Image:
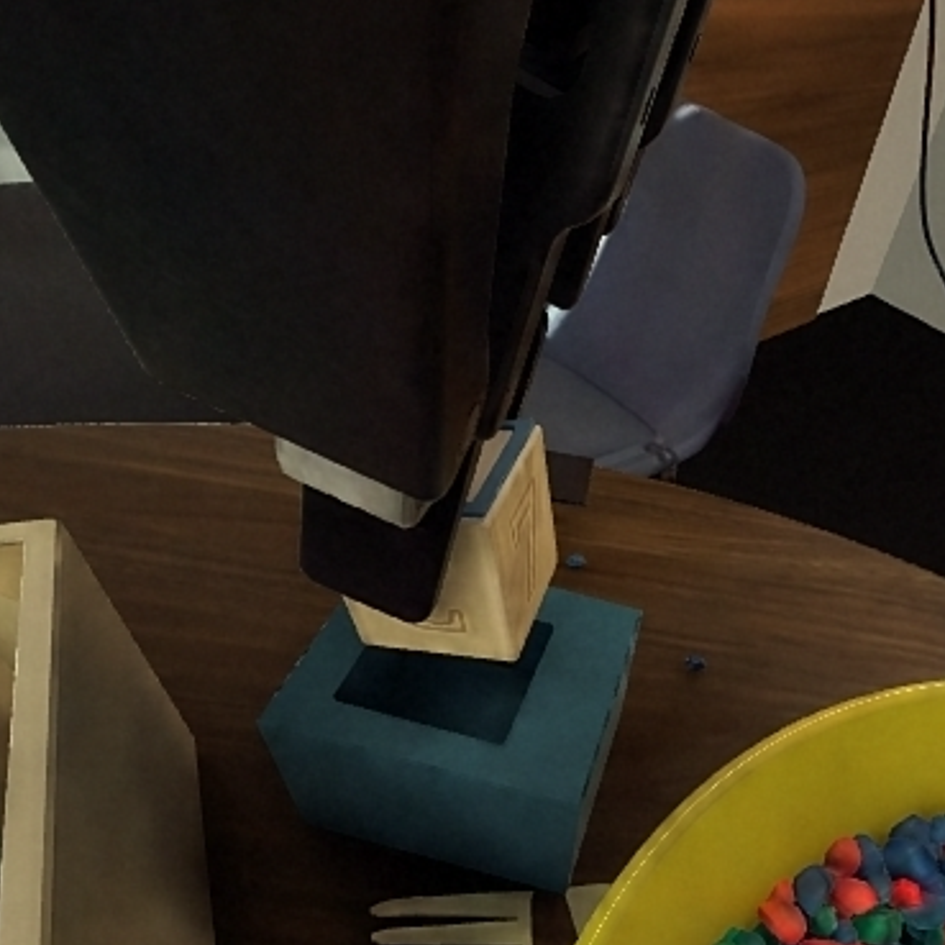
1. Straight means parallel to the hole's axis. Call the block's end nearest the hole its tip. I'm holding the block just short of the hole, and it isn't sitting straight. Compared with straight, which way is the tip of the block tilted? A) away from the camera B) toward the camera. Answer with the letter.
B

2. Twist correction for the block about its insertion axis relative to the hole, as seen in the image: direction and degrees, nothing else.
clockwise 2°

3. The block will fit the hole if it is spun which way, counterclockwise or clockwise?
clockwise

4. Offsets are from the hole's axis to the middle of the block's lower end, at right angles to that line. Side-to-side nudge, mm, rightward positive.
-3.7 mm

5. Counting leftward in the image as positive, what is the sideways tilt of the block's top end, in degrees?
9°

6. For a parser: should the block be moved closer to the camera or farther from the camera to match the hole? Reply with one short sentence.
It should be moved closer to the camera.
